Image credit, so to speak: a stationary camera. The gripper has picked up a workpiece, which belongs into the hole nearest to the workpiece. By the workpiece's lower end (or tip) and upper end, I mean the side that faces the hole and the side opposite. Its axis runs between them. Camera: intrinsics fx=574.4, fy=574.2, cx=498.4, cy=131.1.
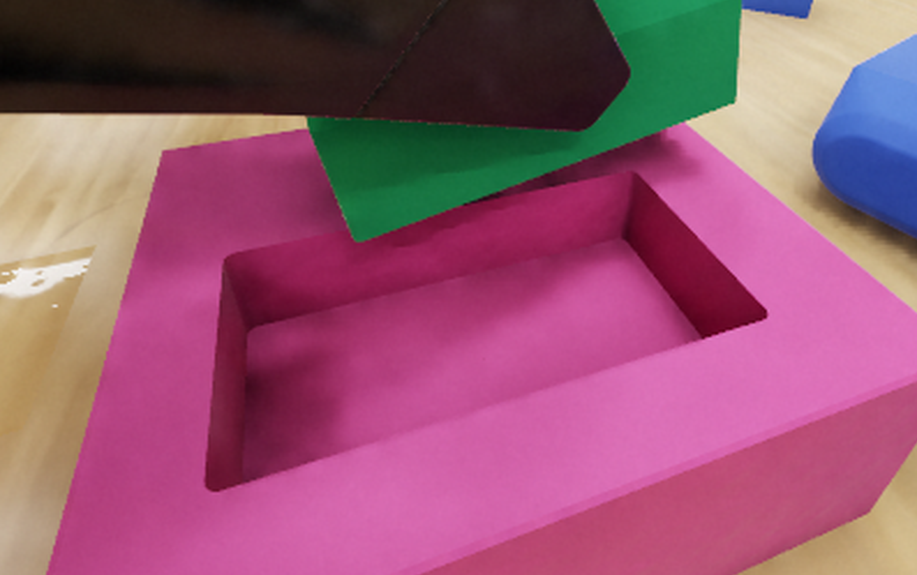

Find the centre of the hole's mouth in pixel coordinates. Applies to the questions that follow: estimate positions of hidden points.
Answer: (483, 284)
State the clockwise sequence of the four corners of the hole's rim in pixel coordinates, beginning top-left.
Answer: (223, 255), (634, 170), (773, 317), (202, 496)
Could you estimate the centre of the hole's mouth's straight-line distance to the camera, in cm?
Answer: 8.0 cm
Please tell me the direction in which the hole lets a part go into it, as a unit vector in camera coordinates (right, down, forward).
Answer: [-0.01, 0.85, 0.52]
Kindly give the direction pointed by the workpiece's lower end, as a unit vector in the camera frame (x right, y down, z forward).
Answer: [0.17, 0.83, 0.53]
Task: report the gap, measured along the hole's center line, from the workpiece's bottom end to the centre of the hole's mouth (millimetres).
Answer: 7
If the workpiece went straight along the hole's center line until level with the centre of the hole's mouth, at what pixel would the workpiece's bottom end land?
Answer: (521, 157)
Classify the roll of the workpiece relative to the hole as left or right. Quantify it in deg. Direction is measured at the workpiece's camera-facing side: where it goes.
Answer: 1° right
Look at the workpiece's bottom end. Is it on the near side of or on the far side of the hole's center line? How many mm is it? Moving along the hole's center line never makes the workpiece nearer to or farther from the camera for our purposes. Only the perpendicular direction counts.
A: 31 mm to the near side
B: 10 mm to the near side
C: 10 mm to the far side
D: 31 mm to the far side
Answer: D
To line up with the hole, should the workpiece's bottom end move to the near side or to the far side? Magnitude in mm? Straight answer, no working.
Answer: 31 mm to the near side
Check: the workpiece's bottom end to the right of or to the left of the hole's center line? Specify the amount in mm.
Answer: 5 mm right
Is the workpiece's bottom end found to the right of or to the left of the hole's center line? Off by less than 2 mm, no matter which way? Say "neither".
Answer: right
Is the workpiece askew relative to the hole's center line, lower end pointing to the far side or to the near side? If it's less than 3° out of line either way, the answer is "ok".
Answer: ok
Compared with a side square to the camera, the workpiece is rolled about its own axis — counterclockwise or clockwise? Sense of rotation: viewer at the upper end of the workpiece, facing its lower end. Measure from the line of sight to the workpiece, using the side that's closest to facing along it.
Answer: counterclockwise
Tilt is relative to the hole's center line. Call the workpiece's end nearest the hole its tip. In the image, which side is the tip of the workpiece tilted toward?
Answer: Right
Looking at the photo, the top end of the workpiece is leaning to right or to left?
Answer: left
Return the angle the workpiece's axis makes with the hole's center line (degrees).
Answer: 10
